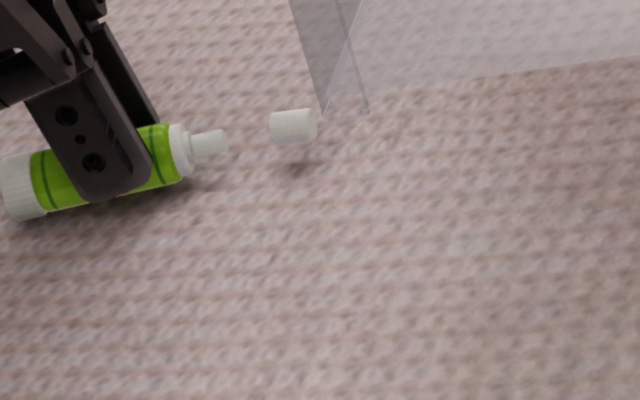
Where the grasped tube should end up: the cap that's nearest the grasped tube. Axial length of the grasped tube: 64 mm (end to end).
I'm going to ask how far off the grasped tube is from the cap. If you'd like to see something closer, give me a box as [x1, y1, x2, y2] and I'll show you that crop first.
[90, 40, 310, 260]
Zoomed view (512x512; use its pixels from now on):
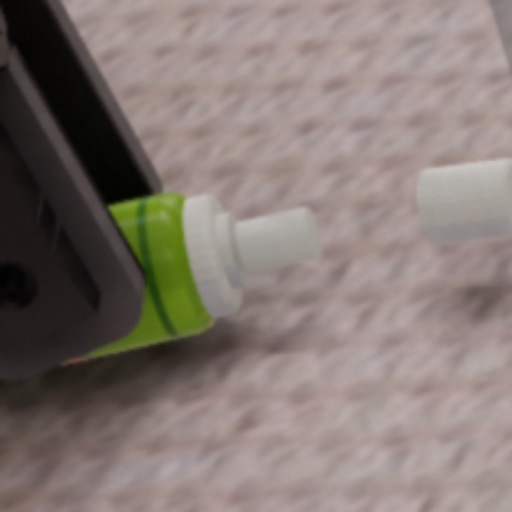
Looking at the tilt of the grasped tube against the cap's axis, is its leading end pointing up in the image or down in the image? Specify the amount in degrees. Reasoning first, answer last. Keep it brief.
Leading end at [313, 232]
20 mm back along its center line: [155, 269]
If it were straight, that would be at [159, 251]
The difference has a component of 16.7 px down in the image
At about 8.22 px/mm, that's 16.7 / 8.22 = 2.0 mm
Its tail end leans asin(2.0 / 20) = 6° that way, so its leading end points up in the image
Final answer: 6° up
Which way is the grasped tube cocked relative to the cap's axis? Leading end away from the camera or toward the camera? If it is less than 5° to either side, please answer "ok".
Away
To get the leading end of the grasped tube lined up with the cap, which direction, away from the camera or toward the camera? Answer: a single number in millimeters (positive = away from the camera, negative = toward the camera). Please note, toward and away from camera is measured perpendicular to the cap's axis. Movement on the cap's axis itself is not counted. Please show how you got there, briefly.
Leading end at [313, 232], cap at [429, 206]
Gap along the axis ≈ 14.4 mm
Pushed straight in, it lands at [425, 218]
Its miss has a component of 5.7 px toward the camera
Scale that way ≈ 2.6 px/mm
Offset = 5.7 / 2.6 = 2.2 mm
Final answer: 2.2
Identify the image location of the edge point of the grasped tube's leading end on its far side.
[318, 232]
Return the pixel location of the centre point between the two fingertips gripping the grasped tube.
[57, 247]
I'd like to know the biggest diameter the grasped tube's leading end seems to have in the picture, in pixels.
53
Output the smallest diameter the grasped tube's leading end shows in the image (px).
10
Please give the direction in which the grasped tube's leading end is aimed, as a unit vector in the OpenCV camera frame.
[0.96, -0.22, -0.15]
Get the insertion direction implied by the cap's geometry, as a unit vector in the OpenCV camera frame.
[0.95, -0.11, -0.30]
